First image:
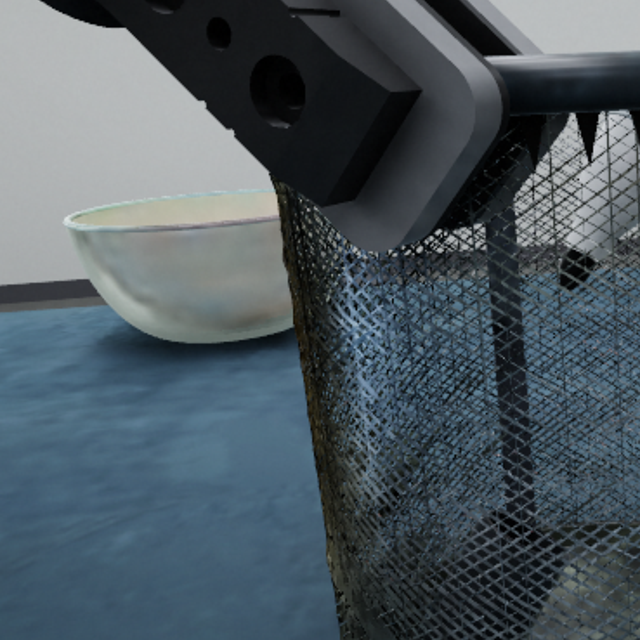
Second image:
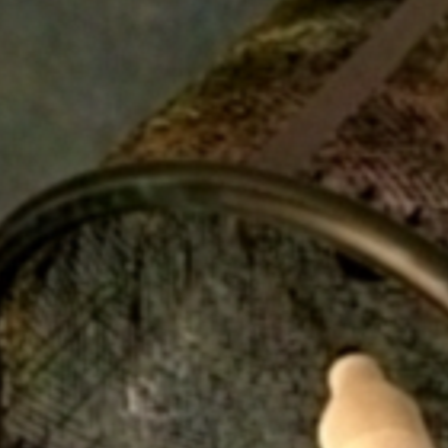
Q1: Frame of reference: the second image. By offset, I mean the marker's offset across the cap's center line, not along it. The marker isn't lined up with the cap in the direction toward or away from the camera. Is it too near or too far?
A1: Too near
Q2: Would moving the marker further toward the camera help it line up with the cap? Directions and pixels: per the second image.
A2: No
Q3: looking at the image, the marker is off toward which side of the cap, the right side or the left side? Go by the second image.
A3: the left side
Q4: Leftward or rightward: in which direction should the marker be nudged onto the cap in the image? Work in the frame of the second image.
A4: Rightward
